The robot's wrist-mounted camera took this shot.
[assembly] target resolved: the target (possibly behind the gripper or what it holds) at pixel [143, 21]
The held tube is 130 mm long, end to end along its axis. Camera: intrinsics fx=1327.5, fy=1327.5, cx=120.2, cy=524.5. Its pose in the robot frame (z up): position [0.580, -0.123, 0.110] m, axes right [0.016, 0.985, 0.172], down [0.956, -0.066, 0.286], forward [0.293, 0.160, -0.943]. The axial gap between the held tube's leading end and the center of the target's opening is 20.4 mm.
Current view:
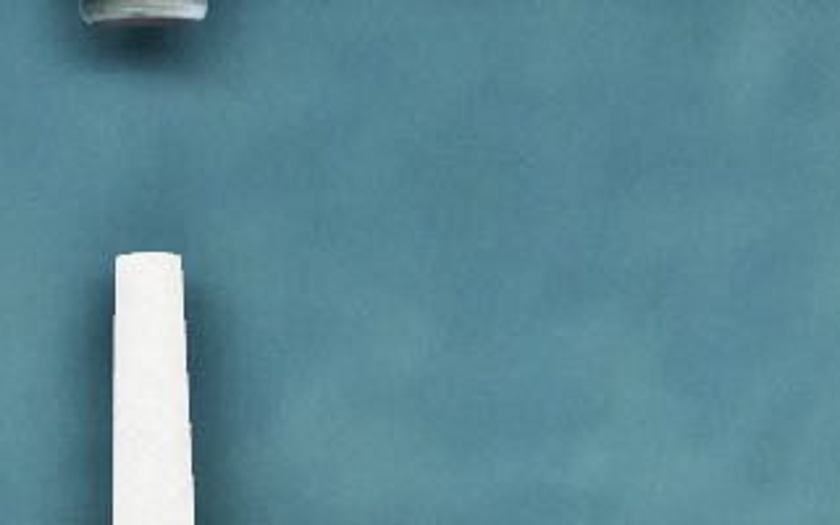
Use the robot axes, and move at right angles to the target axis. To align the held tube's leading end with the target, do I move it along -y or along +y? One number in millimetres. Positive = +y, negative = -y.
-0.2

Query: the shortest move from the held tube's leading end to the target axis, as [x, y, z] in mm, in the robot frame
[0.0, -0.2, -0.2]

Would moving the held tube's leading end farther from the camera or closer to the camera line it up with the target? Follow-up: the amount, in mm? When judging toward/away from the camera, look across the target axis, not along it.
Hard to tell from this view: somewhere between 11.0 mm closer and 3.0 mm farther. I'd look again from closer, or from another side.

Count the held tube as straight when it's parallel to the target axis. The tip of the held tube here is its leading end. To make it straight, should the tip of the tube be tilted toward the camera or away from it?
The tip should be tilted 14° toward the camera.

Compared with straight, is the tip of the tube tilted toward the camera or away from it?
The tip is tilted 14° away from the camera.

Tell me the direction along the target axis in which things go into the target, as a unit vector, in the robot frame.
[-1.00, 0.00, 0.00]

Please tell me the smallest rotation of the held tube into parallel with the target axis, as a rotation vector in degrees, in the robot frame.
[0, 14, 2]

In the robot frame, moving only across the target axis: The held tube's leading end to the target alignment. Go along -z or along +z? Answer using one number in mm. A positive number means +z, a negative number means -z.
-0.2
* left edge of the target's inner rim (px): [89, 22]
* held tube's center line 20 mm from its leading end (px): [152, 475]
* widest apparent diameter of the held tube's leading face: 66 px
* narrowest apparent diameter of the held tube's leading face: 10 px
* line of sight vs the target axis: 86°
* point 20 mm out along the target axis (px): [145, 253]
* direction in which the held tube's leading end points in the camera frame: [-0.02, -1.00, -0.05]
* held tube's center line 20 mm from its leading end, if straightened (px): [150, 468]
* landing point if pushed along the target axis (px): [145, 21]
